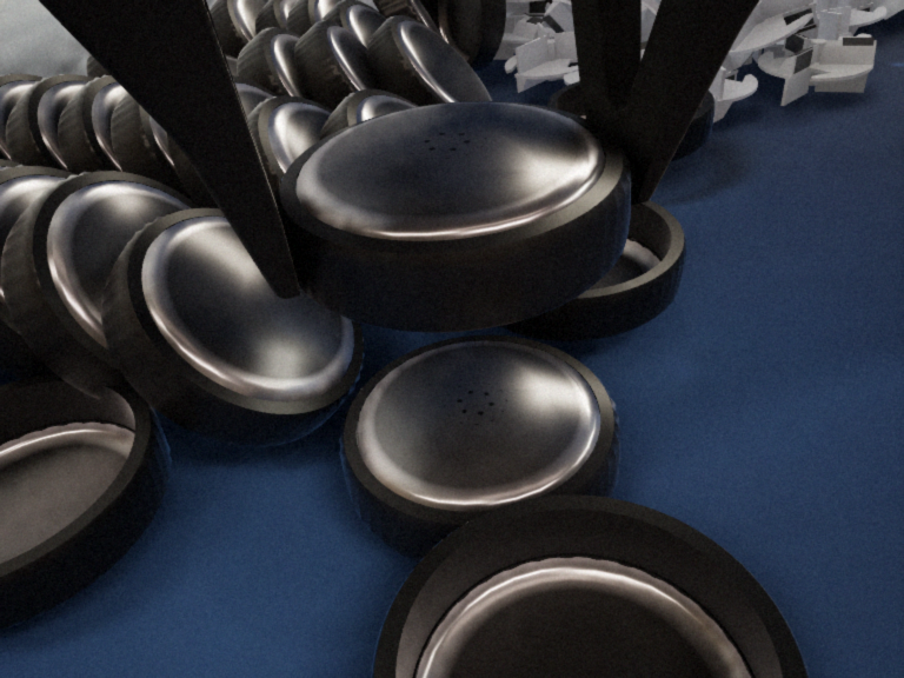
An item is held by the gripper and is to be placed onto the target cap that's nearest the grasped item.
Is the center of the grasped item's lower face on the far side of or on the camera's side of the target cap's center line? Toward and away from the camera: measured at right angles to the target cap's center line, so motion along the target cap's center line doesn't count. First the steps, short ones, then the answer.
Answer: Leading end at (456, 232), target cap at (475, 402)
Gap along the axis ≈ 37.5 mm
Pushed straight on, it lands at (473, 396)
Its miss has a component of 6.2 px away from the camera
Scale that way ≈ 3.34 px/mm
Offset = 6.2 / 3.34 = 1.9 mm
Answer: far side
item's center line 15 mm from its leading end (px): (447, 149)
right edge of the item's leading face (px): (623, 214)
